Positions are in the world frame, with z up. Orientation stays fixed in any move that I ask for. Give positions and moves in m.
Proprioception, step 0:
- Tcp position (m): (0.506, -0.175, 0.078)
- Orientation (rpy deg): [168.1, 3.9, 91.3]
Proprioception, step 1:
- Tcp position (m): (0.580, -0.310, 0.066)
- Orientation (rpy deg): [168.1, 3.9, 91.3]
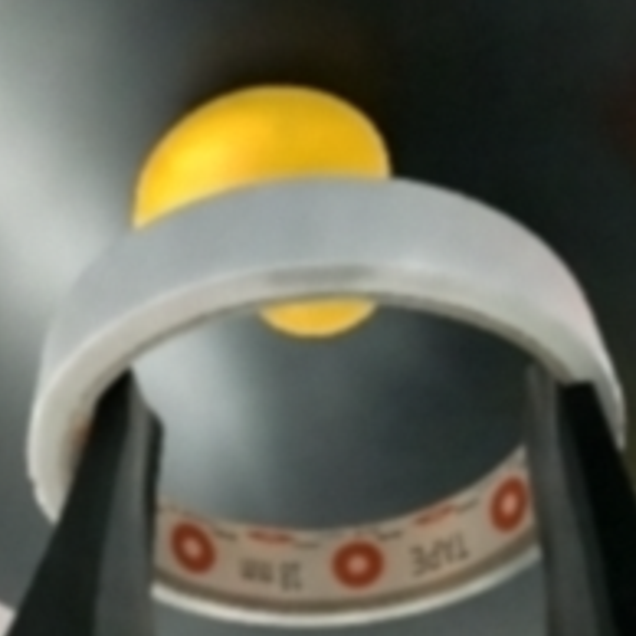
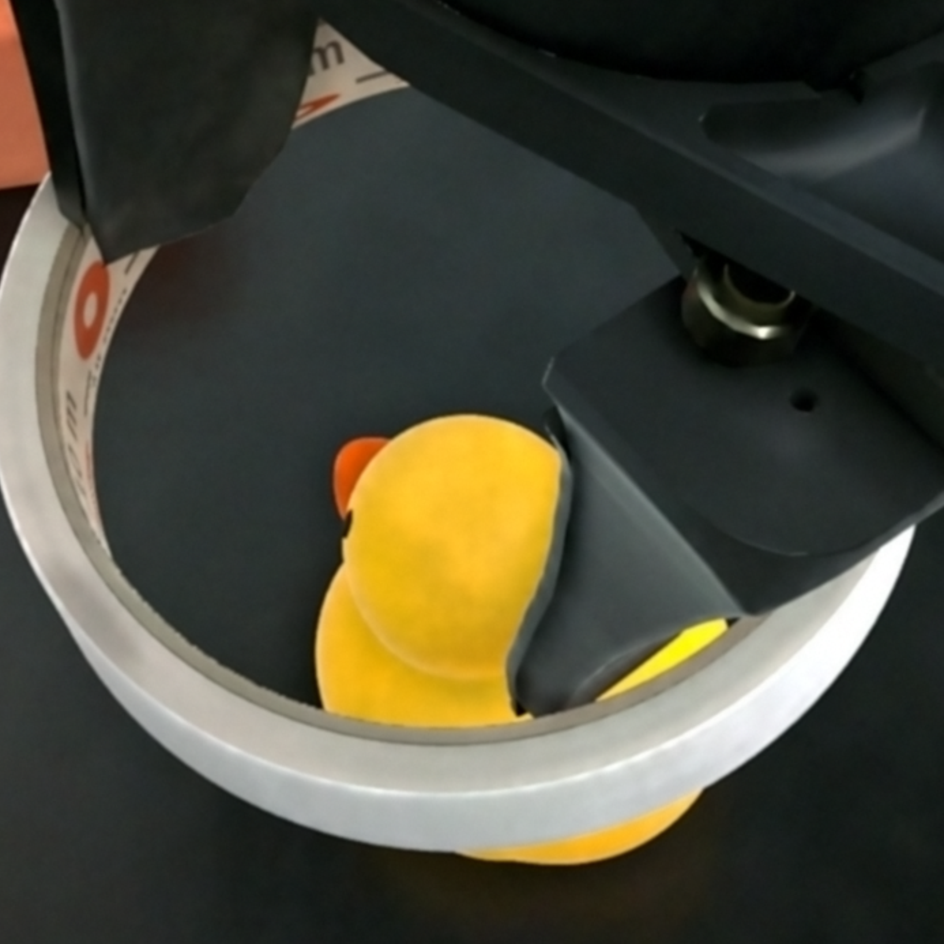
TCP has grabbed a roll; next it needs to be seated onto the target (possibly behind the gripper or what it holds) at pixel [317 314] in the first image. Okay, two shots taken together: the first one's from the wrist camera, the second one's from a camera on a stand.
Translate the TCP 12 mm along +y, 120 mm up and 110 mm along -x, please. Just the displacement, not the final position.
(-0.110, 0.012, 0.120)

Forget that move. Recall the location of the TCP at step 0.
(0.506, -0.175, 0.078)

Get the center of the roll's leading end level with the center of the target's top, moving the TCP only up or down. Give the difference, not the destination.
(0.000, 0.000, -0.018)
